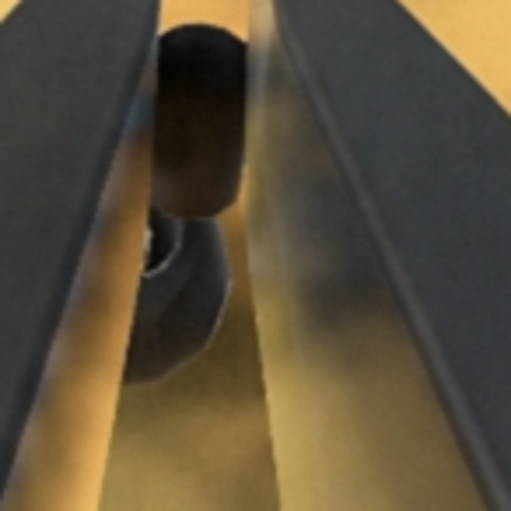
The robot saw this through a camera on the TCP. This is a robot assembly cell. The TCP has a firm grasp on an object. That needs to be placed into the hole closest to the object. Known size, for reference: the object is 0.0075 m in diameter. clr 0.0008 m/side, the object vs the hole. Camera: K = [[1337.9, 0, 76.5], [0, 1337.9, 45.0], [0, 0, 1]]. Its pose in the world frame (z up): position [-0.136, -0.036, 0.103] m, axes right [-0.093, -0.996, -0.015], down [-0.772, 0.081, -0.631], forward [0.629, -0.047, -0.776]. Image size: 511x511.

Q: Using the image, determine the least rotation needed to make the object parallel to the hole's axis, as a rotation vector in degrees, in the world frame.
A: [-2, -10, 0]

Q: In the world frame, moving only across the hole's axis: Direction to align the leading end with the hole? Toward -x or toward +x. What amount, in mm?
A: -x, 0.6 mm

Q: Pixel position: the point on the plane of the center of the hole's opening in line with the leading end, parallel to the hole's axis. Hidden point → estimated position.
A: (186,211)

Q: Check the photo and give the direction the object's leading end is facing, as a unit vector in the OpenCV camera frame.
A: [-0.01, 0.76, 0.65]

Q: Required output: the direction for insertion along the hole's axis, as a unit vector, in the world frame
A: [0.00, 0.00, -1.00]

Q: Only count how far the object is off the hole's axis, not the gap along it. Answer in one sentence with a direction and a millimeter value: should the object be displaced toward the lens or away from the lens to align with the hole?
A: It should be displaced 1.5 mm toward the lens.

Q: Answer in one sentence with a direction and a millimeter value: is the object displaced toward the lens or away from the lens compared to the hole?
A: It is displaced 1.5 mm away from the lens.

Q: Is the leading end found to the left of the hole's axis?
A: No

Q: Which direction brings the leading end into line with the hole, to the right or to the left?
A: Left

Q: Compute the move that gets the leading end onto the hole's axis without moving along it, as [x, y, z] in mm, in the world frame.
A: [-0.6, 5.2, 0.0]

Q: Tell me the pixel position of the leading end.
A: (189,184)

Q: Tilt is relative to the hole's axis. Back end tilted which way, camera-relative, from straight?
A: Away from the camera.

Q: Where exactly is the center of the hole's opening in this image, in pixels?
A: (119,224)
